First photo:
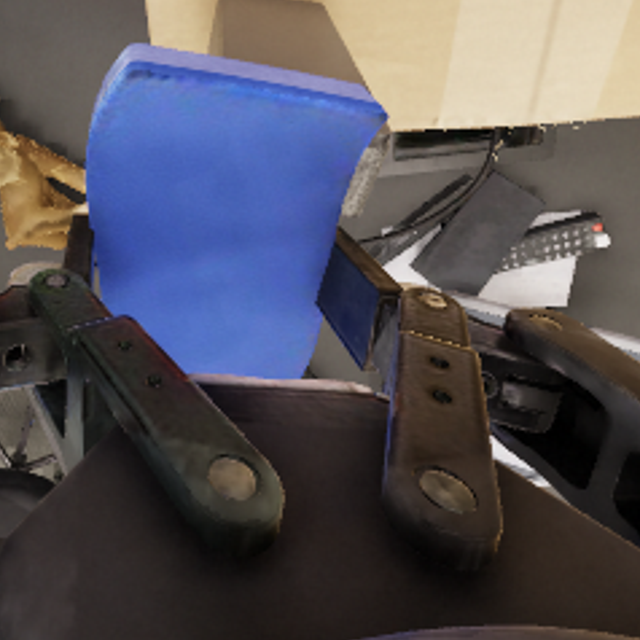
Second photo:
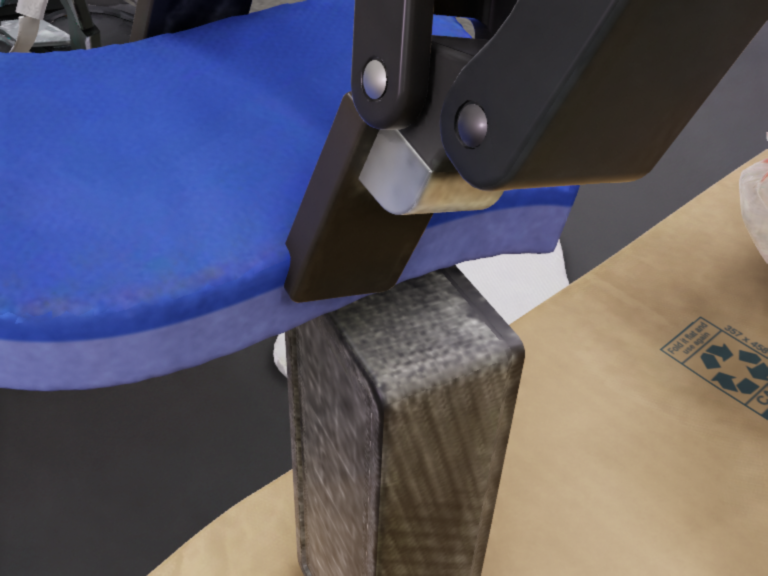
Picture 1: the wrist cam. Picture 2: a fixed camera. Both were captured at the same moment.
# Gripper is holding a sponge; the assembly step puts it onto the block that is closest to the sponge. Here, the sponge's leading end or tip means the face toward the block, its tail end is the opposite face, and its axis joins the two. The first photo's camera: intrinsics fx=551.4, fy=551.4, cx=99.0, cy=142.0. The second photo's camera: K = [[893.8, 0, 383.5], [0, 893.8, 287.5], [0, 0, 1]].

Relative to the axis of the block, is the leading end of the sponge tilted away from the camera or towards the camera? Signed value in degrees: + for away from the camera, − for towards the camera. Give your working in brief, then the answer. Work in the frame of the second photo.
Leading end at (252, 200)
20 mm back along its center line: (259, 118)
If it were straight, that would be at (245, 112)
The difference has a component of 5.1 px towards the camera
At about 2.84 px/mm, that's 5.1 / 2.84 = 1.8 mm
Its tail end leans asin(1.8 / 20) = 5° that way, so its leading end points away from the camera
=> 5

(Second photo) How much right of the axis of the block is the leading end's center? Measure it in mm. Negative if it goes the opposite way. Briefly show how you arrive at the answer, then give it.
Leading end at (252, 200), block at (395, 288)
Gap along the axis ≈ 11.9 mm
Pushed straight on, it lands at (255, 246)
Its miss has a component of 139.4 px left
Scale that way ≈ 4.93 px/mm
Offset = 139.4 / 4.93 = 28.3 mm
=> -28.3

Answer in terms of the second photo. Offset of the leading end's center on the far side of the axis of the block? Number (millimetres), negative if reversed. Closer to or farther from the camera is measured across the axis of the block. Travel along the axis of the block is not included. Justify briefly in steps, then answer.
The second photo: leading end at (252, 200), block at (395, 288)
The first photo: leading end at (202, 229), block at (294, 167)
Let g be the gap along the axis, d the offset away from the second photo's camera, and s the offset to the right in the second photo
s ≈ -28.3 mm
In the second photo it looks 15.7 mm out along the axis: 0.75 g + 0.66 d + 0.07 s = 15.7
In the first photo it looks 13.9 mm out along the axis: 0.56 g - 0.62 d - 0.55 s = 13.9
Solving: g = 11.8 mm, d = 13.4 mm
=> 13.4

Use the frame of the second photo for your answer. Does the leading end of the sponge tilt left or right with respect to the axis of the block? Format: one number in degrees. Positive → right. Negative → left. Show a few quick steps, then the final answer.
Leading end at (252, 200)
20 mm back along its center line: (259, 118)
If it were straight, that would be at (245, 112)
The difference has a component of 14.1 px right
At about 5.48 px/mm, that's 14.1 / 5.48 = 2.6 mm
Its tail end leans asin(2.6 / 20) = 7° that way, so its leading end points left
=> -7
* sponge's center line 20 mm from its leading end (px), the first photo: (211, 272)
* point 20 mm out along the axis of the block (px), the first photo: (302, 207)
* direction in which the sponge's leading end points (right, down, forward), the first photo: [0.04, -0.46, 0.89]
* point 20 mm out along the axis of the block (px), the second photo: (400, 206)
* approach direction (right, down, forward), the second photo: [-0.04, 0.75, 0.66]
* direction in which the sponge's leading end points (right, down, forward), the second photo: [-0.17, 0.68, 0.71]
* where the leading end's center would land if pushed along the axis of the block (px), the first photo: (203, 205)
